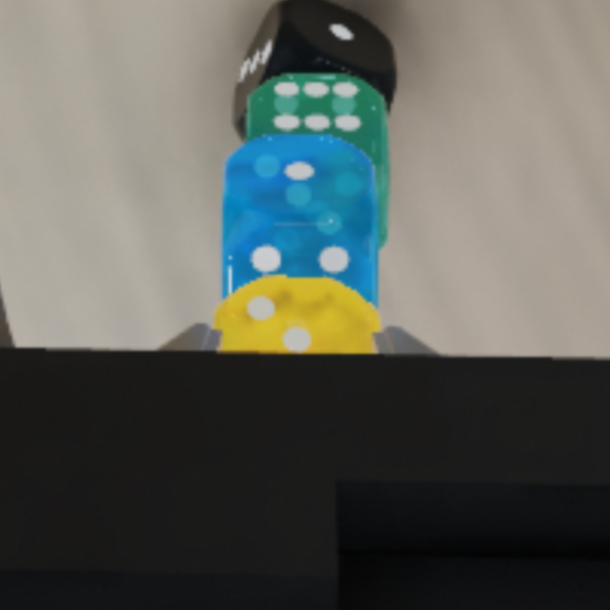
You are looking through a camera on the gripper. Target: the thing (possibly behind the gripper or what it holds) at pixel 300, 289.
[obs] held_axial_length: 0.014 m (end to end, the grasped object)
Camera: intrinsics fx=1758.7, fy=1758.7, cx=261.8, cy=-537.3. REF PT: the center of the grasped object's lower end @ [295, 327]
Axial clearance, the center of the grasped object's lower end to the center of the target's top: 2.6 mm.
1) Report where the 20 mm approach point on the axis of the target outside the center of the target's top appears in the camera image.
[304, 460]

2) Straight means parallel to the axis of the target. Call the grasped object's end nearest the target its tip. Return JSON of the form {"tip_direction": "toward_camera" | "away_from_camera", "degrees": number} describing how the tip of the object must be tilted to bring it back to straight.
{"tip_direction": "away_from_camera", "degrees": 13}

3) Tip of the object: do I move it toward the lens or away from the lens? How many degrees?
Away from the lens, 13°

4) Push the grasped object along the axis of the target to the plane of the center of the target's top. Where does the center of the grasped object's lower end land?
[295, 307]

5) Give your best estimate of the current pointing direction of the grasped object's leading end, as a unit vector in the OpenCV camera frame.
[0.02, -0.40, 0.91]

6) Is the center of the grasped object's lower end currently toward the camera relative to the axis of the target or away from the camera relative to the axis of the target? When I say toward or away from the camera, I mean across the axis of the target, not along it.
away

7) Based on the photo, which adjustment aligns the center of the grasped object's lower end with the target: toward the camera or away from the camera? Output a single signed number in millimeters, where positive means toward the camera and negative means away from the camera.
+2

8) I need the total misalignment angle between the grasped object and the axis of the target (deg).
13°
